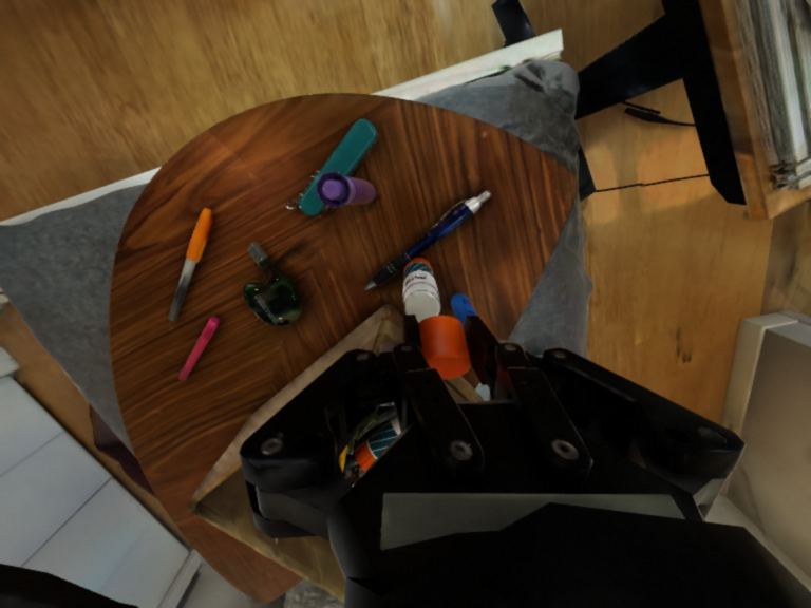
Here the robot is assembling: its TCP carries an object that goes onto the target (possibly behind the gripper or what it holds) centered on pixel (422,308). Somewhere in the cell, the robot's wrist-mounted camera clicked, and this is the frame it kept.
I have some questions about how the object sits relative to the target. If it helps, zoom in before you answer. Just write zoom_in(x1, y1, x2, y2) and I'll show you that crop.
zoom_in(370, 270, 480, 380)
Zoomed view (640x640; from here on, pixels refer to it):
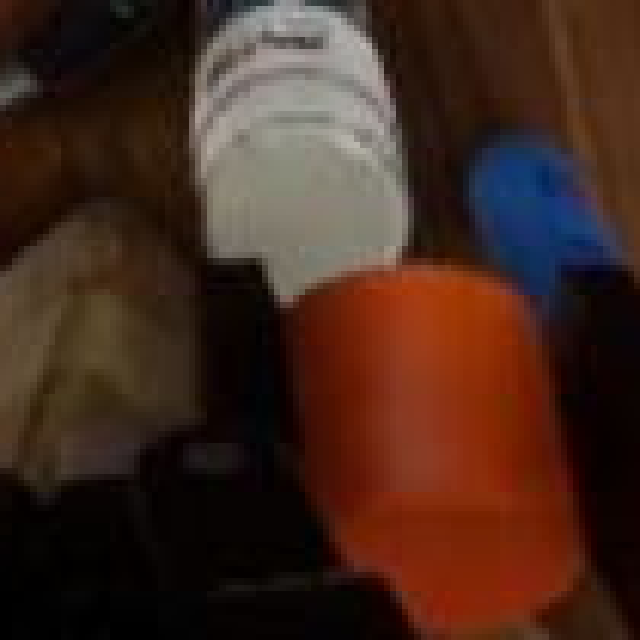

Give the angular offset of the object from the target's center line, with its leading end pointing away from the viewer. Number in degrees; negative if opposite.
-30

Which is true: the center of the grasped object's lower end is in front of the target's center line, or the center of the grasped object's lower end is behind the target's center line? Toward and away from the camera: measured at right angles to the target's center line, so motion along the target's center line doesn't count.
behind

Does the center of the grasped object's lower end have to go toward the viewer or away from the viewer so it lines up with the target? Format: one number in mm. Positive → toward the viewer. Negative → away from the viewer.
2

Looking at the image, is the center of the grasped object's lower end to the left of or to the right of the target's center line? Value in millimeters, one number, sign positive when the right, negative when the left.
8

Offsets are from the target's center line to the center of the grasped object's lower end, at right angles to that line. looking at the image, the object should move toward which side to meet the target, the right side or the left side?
the left side
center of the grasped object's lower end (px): (399, 344)
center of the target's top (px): (307, 224)
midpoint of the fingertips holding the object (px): (398, 353)
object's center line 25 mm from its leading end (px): (427, 576)
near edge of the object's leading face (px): (387, 261)
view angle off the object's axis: 56°
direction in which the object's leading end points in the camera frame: [-0.03, -0.78, 0.63]
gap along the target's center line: 29 mm
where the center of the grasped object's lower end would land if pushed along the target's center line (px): (378, 232)
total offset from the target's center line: 8 mm
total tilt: 30°
